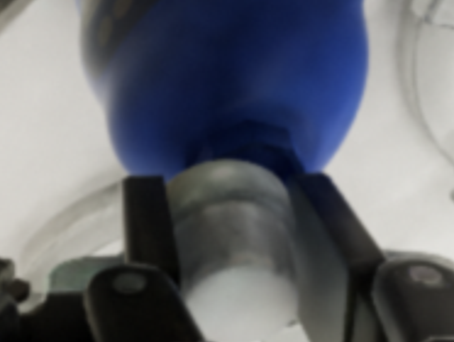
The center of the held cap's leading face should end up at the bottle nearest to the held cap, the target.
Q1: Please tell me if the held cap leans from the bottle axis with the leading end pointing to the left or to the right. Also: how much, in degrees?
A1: Left, 0.3 degrees
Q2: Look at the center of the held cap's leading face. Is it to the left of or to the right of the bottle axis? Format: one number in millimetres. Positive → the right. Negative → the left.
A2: -6.9
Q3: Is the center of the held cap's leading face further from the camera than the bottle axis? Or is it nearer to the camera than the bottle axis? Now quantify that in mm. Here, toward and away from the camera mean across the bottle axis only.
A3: Further, 2.1 mm
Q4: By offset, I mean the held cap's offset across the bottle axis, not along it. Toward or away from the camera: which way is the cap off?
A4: Away from the camera
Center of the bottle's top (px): (253,186)
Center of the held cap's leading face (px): (219,212)
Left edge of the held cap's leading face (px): (151,228)
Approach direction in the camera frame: [-0.02, -0.61, 0.79]
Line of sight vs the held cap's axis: 40.9 degrees
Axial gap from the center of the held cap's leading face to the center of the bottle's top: 2.4 mm
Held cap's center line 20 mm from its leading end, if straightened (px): (237,292)
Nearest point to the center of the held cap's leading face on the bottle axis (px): (256,195)
